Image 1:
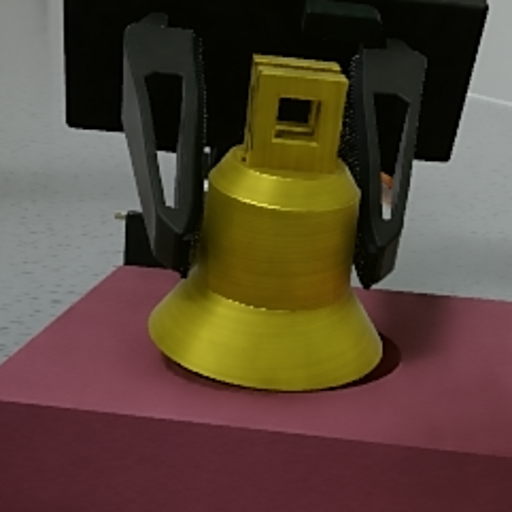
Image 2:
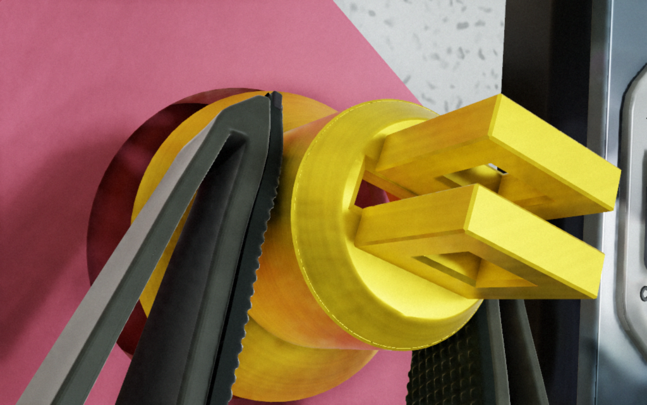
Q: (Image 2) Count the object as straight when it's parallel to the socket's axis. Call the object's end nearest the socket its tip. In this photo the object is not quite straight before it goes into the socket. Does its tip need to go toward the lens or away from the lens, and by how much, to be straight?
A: Toward the lens, 2°
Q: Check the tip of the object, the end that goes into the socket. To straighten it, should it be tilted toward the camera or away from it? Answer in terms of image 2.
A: Toward the camera
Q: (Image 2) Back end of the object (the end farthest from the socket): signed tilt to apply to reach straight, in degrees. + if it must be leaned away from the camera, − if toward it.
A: 2°
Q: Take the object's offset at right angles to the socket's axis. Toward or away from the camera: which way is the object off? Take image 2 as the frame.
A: Away from the camera
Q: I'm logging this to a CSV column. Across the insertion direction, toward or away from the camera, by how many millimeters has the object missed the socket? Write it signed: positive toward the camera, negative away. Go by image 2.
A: -5
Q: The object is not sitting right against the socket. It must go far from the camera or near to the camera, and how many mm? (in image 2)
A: Near to the camera, by 5 mm.
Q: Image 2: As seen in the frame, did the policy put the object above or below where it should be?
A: Above
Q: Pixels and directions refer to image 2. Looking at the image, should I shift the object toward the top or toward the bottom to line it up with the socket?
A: Shift it toward the bottom of the image.
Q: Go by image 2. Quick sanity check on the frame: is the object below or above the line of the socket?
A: Above
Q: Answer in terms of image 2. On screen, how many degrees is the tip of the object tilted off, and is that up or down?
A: 8°, down
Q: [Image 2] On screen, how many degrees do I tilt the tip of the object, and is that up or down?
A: 8°, up
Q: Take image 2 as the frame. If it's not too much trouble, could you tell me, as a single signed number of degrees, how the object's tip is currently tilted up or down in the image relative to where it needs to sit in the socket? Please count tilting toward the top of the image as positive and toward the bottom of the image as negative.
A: -8°
